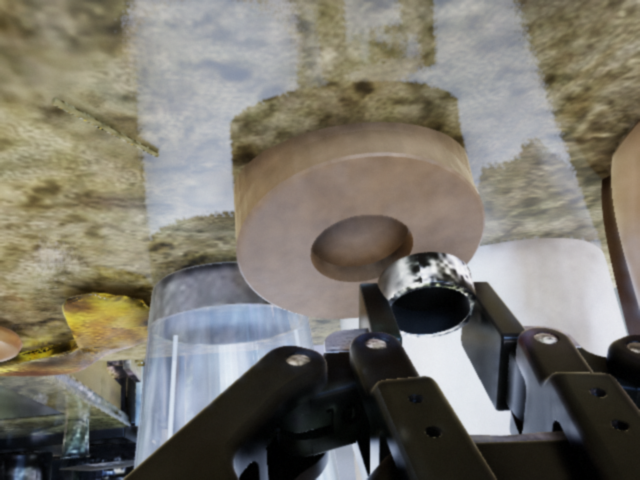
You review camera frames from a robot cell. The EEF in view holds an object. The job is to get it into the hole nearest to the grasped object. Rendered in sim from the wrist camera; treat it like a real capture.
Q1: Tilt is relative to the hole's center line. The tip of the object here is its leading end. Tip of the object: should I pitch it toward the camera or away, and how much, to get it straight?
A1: Toward, 3°
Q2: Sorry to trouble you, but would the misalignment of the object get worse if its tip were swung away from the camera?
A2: Yes
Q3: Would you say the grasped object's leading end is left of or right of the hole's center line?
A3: Right
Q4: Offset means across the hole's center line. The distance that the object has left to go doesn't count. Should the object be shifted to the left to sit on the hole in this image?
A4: Yes
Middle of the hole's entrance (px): (361, 250)
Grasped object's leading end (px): (423, 281)
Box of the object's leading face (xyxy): [377, 251, 470, 308]
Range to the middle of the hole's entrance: 18.0 cm
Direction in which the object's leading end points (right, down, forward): [-0.02, -0.74, 0.67]
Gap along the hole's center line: 15.7 mm
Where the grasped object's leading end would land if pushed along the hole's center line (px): (412, 242)
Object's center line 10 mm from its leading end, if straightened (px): (431, 309)
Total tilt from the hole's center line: 6°
